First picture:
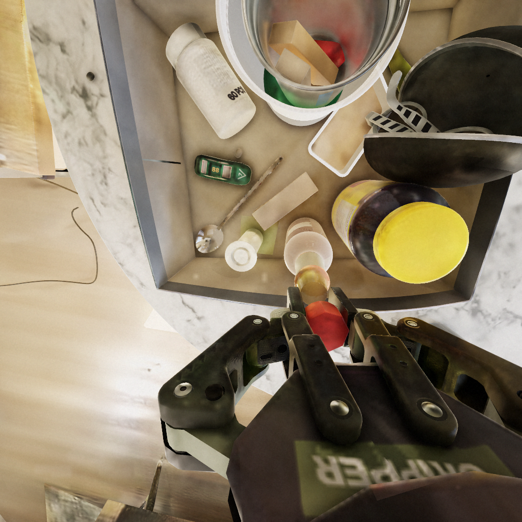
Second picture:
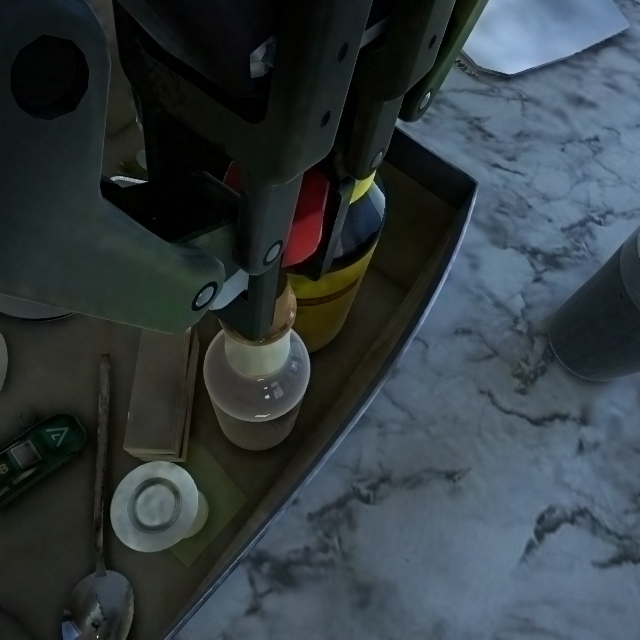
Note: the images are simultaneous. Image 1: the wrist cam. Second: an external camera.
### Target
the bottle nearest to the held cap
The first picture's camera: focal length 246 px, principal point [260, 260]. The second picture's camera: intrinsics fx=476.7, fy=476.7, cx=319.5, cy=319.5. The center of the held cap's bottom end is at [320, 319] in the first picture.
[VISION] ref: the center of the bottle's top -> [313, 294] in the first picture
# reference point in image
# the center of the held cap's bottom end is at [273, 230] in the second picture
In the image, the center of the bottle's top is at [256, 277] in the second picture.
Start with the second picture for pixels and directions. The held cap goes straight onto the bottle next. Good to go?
Not yet. Tilt the held cap's rear end 8° to the near side, pivoting on its leading end. Shift the held cap 4.1 mm left. Then guide it straight on.
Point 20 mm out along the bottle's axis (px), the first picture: [316, 309]
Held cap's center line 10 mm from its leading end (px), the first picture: [324, 328]
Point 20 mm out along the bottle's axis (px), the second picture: [256, 240]
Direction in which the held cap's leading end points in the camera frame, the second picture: [-0.13, 0.53, 0.84]
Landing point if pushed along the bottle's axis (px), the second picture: [271, 279]
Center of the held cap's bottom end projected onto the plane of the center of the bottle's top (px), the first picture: [316, 298]
